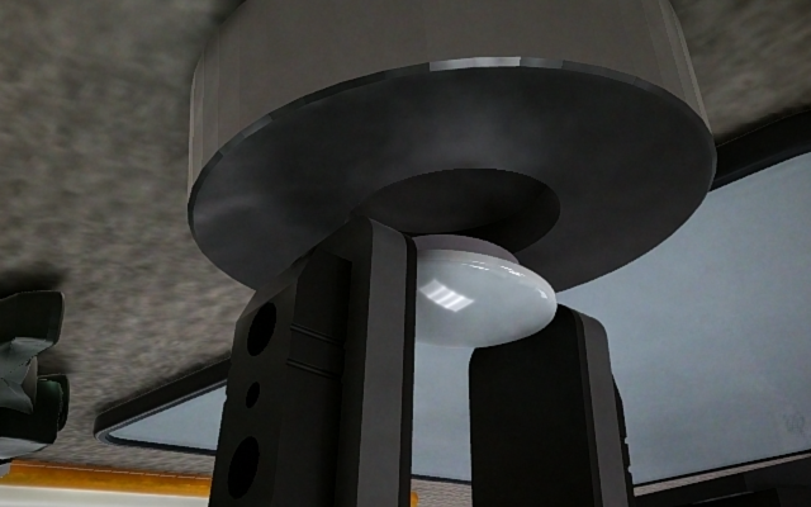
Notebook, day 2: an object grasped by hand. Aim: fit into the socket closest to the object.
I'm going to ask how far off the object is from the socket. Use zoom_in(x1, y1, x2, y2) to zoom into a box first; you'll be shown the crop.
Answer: zoom_in(310, 0, 700, 390)
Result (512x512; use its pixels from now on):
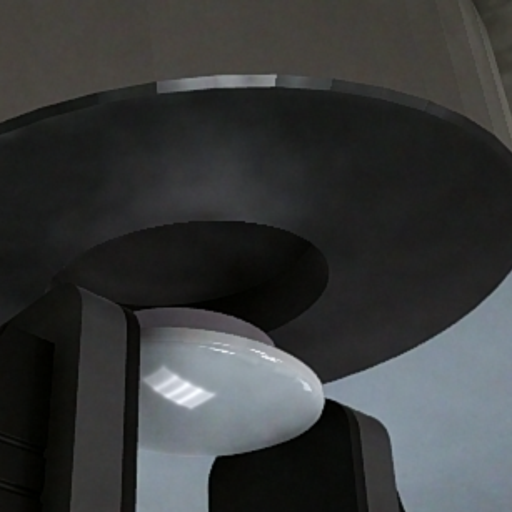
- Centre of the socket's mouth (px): (186, 294)
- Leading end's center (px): (185, 348)
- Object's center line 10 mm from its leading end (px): (178, 435)
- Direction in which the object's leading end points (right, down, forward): [0.10, -0.90, 0.43]
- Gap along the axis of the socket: 5 mm
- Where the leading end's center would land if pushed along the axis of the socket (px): (181, 309)
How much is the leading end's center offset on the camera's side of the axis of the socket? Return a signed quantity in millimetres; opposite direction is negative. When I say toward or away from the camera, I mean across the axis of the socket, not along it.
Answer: -3
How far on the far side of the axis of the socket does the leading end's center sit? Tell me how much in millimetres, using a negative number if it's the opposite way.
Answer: 3
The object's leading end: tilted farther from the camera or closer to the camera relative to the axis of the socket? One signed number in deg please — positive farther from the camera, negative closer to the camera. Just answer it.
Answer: 2
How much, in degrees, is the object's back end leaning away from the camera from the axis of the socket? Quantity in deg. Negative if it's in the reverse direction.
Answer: -2
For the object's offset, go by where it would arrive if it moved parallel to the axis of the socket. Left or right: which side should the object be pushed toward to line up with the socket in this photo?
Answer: right
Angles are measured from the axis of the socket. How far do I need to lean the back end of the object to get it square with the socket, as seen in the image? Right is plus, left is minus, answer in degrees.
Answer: 10°
